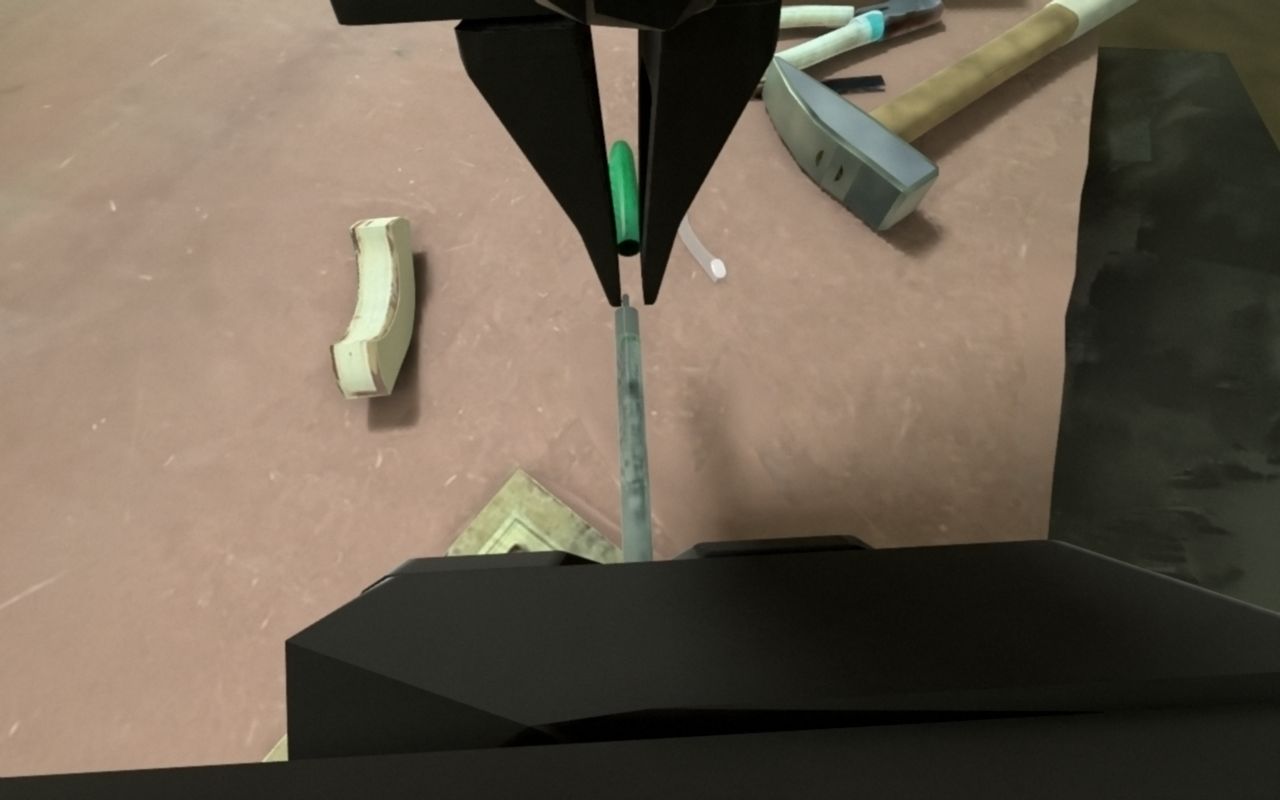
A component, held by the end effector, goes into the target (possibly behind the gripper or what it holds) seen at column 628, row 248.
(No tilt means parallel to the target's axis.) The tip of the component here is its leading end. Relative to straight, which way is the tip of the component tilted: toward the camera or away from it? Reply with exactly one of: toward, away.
away
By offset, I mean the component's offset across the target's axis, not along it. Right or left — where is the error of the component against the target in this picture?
Left
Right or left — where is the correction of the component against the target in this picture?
Right
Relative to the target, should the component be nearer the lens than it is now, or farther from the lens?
Farther
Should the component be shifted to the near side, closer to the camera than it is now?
No
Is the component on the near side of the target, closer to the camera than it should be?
Yes
